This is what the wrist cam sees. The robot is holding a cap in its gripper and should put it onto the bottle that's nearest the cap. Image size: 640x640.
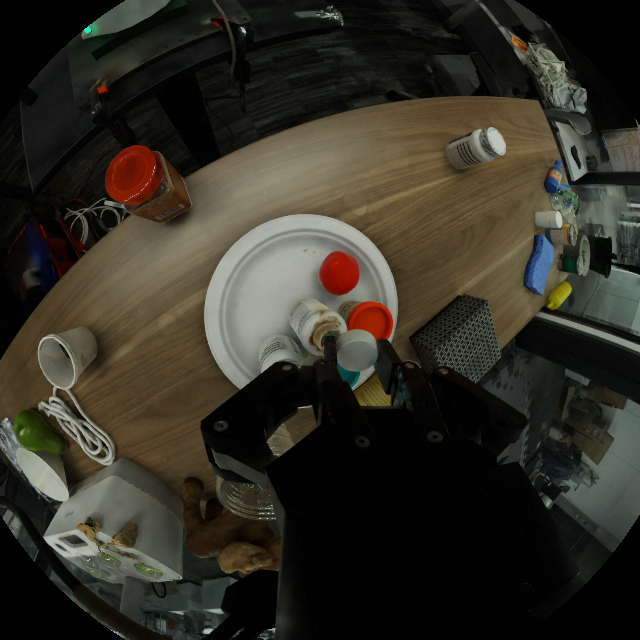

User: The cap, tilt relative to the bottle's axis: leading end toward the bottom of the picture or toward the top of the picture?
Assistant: Up

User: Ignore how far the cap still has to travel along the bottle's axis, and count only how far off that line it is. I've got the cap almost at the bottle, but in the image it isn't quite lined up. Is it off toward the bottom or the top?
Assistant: top

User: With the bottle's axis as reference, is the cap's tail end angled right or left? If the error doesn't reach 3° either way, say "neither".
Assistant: Left

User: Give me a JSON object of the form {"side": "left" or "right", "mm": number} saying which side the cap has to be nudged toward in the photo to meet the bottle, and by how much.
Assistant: {"side": "left", "mm": 4}
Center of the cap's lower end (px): (355, 345)
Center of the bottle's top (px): (332, 342)
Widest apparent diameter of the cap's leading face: 41 px
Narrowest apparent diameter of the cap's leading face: 32 px
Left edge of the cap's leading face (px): (335, 344)
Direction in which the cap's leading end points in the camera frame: [0.02, -0.54, 0.84]
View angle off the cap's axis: 39°
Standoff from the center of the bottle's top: 37 mm
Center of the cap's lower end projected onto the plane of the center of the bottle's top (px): (337, 330)
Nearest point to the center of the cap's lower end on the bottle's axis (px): (349, 359)
